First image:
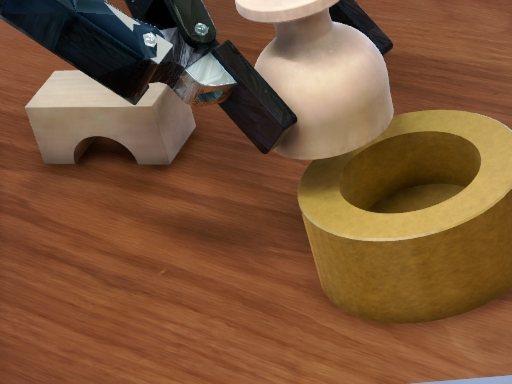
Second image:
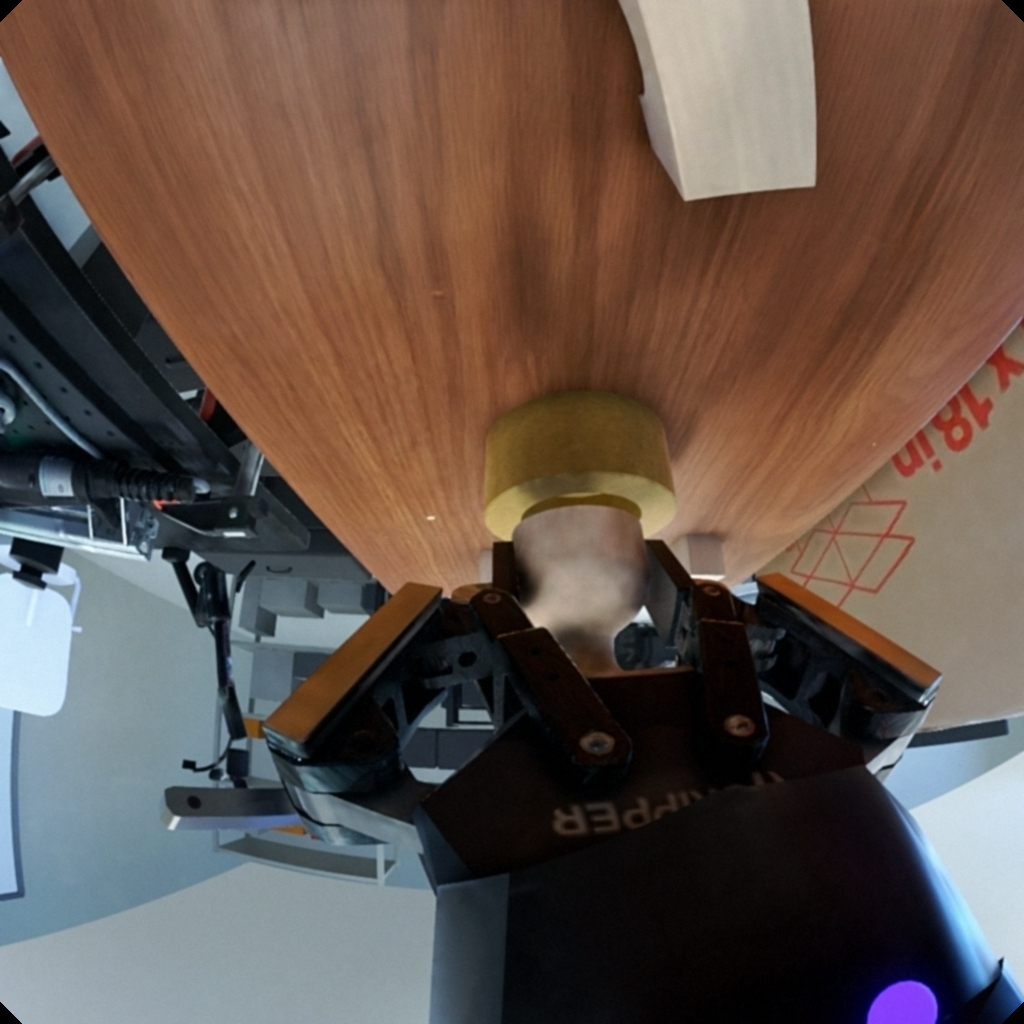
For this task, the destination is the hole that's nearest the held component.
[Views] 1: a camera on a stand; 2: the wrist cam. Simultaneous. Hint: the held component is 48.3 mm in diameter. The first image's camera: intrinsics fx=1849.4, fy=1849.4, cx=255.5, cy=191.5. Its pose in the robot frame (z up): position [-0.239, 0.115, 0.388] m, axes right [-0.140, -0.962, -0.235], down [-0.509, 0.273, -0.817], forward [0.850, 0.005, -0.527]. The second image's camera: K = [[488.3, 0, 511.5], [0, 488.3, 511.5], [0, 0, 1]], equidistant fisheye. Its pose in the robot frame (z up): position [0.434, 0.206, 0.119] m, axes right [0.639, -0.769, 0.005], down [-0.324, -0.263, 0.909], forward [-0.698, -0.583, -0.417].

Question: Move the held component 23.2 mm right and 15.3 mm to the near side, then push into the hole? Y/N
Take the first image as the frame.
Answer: Yes. It's already straight, so go ahead.
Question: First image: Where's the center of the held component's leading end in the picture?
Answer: (330, 124)
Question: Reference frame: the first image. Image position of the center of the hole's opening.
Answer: (409, 171)
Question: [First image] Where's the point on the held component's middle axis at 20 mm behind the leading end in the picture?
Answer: (317, 76)
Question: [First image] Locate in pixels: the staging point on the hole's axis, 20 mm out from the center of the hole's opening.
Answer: (398, 123)
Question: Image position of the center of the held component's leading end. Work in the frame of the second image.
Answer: (576, 533)
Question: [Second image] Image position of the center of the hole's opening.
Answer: (581, 520)
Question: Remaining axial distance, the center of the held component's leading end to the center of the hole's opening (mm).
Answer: 17.1 mm
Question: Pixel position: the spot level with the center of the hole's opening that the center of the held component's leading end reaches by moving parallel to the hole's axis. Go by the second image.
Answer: (574, 490)
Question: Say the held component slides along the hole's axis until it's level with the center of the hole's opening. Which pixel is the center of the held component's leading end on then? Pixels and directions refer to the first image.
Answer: (340, 164)
